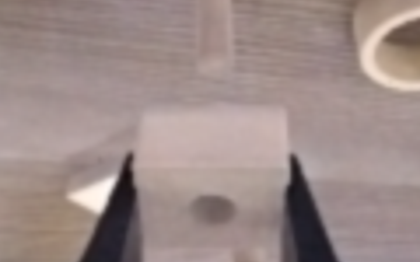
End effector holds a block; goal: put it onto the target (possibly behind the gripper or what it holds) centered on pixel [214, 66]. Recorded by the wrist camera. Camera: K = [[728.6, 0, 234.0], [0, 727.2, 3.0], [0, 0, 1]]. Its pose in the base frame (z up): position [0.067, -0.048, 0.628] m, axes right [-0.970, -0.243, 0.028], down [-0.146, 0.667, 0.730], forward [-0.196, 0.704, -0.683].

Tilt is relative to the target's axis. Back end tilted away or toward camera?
toward
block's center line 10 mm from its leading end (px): [212, 187]
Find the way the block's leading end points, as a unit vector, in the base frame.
[-0.04, 0.12, -0.99]
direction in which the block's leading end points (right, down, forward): [-0.02, -0.64, 0.77]
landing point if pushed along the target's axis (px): [211, 72]
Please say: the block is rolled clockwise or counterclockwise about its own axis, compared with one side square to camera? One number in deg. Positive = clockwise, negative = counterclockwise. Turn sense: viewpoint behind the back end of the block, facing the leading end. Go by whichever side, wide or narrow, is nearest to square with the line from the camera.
0
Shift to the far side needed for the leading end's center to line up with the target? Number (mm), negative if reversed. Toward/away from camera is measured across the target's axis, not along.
-2
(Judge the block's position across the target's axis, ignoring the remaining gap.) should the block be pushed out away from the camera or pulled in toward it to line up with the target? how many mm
pulled in toward the camera, 2 mm
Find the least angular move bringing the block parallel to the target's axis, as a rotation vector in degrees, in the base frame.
[-7, -2, 0]
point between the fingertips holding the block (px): [217, 175]
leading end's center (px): [212, 148]
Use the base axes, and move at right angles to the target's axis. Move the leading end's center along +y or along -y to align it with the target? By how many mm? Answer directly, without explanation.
2 mm -y
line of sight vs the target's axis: 52°
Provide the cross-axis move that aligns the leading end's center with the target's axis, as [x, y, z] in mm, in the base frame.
[-0.2, -2.5, 0.0]
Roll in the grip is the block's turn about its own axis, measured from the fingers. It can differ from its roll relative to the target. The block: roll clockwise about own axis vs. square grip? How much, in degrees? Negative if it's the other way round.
0
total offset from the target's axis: 2 mm
